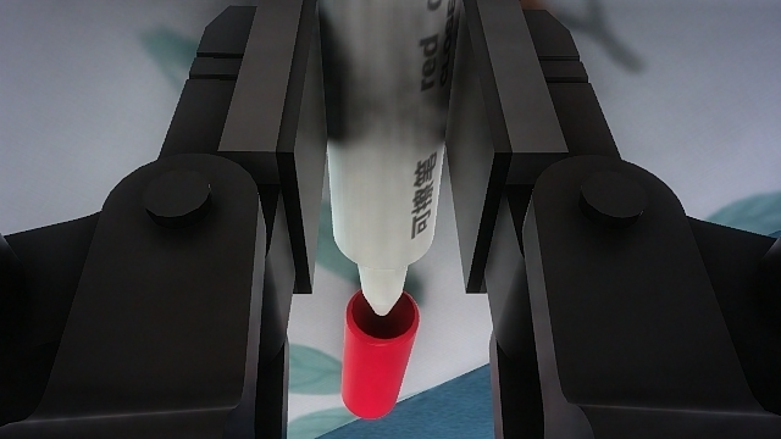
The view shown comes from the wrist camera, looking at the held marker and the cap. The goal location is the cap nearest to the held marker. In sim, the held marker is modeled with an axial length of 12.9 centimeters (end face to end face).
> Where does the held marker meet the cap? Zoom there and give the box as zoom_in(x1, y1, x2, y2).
zoom_in(320, 190, 480, 350)
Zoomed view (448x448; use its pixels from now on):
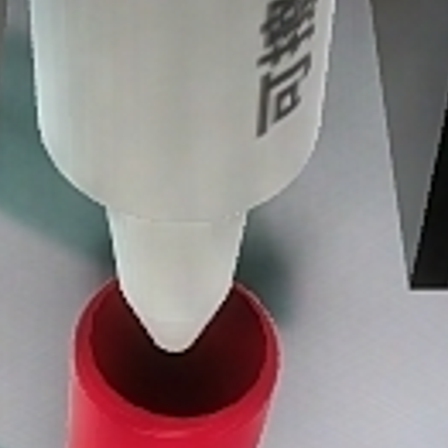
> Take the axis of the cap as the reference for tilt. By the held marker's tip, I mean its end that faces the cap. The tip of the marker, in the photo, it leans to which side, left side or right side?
right
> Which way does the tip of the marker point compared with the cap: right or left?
Right
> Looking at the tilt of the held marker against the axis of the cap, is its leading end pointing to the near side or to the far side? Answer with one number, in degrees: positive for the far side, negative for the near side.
+2
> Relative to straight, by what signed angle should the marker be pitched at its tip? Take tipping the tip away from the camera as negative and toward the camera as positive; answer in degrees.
+2°
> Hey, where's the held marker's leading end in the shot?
(174, 335)
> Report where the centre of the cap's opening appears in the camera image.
(178, 340)
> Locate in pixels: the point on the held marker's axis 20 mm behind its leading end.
(178, 170)
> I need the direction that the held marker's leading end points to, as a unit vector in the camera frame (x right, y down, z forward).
[-0.02, 0.65, 0.76]
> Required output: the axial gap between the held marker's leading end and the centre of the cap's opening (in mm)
0.7
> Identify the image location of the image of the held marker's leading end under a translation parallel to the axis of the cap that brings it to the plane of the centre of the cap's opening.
(173, 341)
